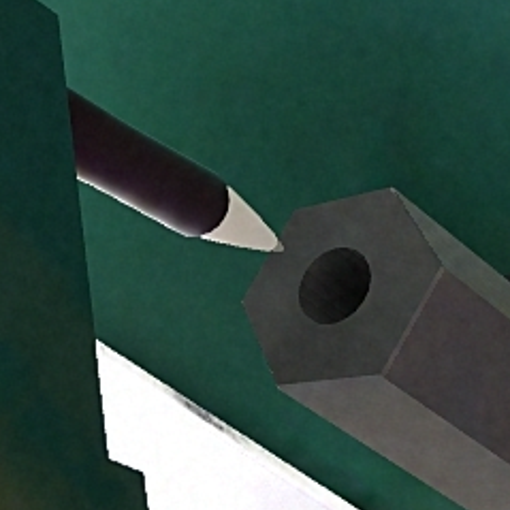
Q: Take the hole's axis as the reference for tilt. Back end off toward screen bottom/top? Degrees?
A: Toward screen bottom, 4°
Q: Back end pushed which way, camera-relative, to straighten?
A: Away from the camera.
